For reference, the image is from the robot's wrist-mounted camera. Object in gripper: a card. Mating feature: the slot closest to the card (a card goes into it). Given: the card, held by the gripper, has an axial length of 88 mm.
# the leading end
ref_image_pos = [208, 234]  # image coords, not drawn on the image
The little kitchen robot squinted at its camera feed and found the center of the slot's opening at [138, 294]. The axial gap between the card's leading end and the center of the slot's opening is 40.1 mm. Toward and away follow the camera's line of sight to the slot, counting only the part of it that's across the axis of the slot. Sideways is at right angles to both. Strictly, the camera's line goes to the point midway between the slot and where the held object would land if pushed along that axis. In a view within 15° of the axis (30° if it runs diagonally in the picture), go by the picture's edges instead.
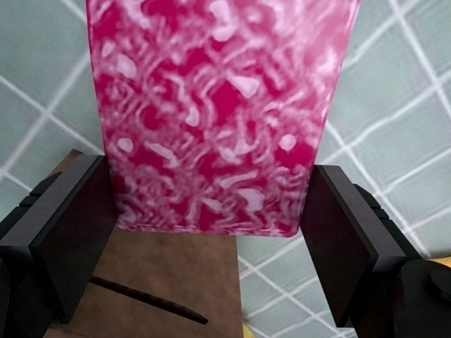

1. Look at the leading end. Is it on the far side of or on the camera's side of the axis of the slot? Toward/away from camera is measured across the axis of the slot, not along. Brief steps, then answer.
Leading end at [208, 234], slot at [138, 294]
Gap along the axis ≈ 40.1 mm
Pushed straight in, it lands at [155, 299]
Its miss has a component of 6.4 px away from the camera
Scale that way ≈ 2.3 px/mm
Offset = 6.4 / 2.3 = 2.8 mm
Answer: far side
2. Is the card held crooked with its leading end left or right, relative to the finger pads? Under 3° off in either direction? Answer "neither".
neither
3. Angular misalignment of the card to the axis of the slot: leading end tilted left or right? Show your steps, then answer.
Leading end at [208, 234]
50 mm back along its center line: [222, 69]
If it were straight, that would be at [315, 104]
The difference has a component of 93.0 px left
At about 4.24 px/mm, that's 93.0 / 4.24 = 21.9 mm
Its tail end leans asin(21.9 / 50) = 26° that way, so its leading end points right
Answer: right
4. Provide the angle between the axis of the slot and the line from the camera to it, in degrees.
37
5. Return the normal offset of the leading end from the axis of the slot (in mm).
7.0
